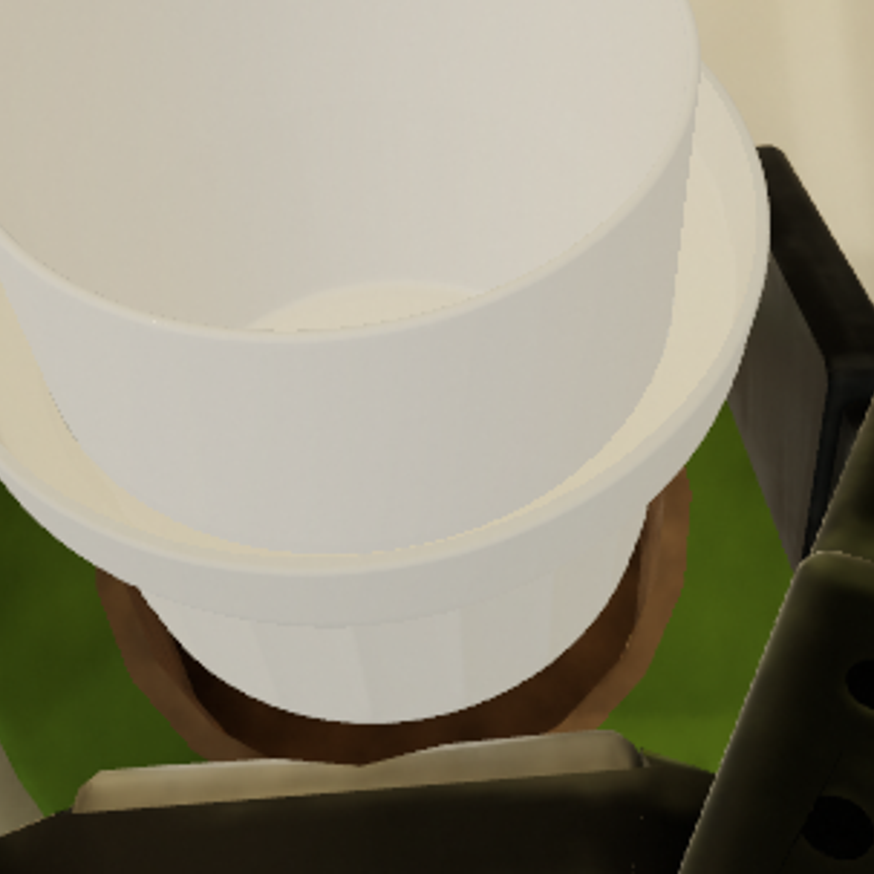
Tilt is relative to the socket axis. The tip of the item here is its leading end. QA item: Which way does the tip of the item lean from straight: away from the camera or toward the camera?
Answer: The tip leans 12° toward the camera.
